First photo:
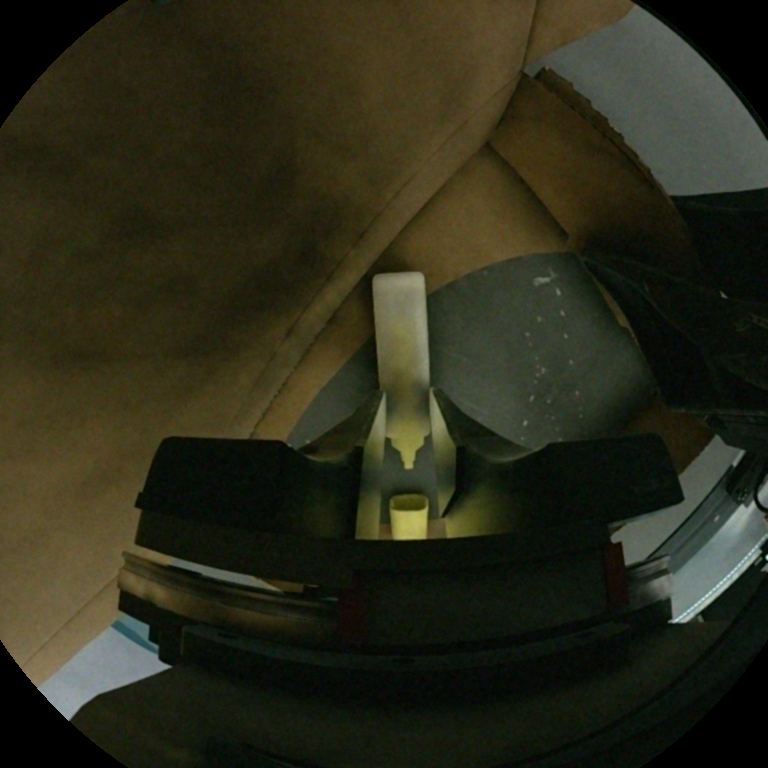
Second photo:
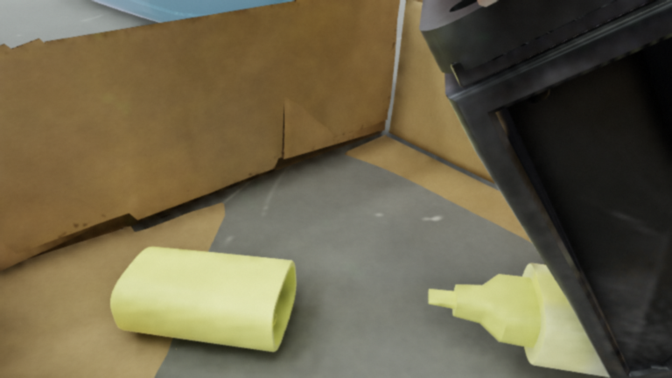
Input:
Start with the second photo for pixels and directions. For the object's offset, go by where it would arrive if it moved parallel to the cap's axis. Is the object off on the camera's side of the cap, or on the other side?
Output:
the camera's side

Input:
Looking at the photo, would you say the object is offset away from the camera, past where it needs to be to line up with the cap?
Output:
No

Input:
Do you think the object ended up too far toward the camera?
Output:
Yes

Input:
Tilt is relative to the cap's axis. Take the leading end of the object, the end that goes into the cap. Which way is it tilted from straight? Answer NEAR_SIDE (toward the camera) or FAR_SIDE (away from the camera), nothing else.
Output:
NEAR_SIDE

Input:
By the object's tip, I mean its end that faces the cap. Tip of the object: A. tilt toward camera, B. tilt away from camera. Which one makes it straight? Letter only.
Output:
B

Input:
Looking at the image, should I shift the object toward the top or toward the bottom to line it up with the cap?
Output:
Shift it toward the bottom of the image.

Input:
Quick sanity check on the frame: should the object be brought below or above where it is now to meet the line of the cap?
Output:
Below

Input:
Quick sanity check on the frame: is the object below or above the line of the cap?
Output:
Above

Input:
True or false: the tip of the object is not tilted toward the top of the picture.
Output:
False

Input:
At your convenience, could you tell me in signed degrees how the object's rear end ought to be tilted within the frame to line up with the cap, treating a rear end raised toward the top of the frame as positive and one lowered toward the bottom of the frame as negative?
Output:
+2°

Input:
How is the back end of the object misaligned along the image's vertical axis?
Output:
Tilted down
